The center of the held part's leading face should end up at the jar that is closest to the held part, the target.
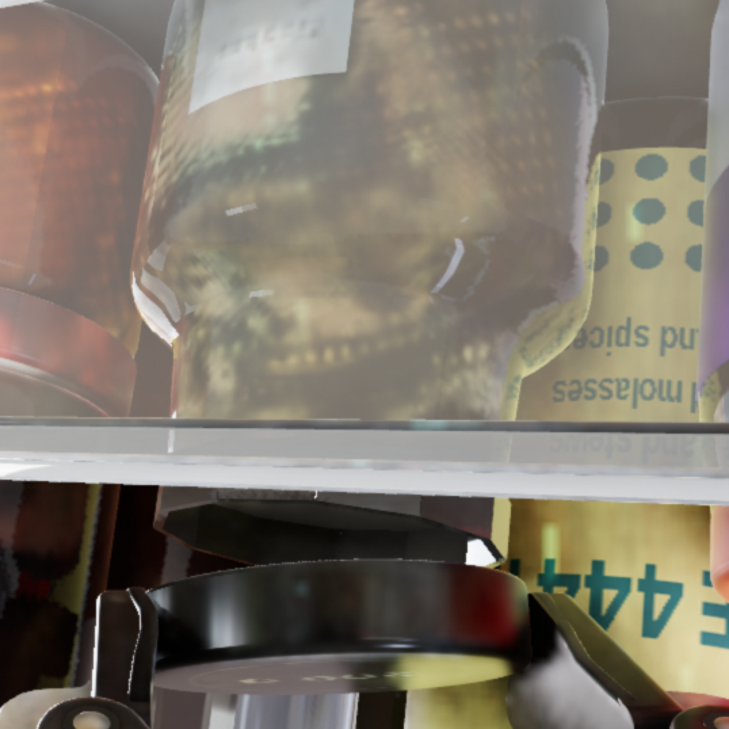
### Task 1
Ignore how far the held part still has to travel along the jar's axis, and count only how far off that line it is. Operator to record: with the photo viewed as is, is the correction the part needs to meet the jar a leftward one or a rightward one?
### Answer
Leftward
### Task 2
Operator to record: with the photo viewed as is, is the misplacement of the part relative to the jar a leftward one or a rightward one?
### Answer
Rightward
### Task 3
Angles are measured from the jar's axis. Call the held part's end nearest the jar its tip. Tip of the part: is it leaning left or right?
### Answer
Left.
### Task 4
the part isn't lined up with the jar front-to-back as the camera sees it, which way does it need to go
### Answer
forward, toward the camera
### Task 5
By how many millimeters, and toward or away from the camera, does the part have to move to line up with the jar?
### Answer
4.3 mm toward the camera.
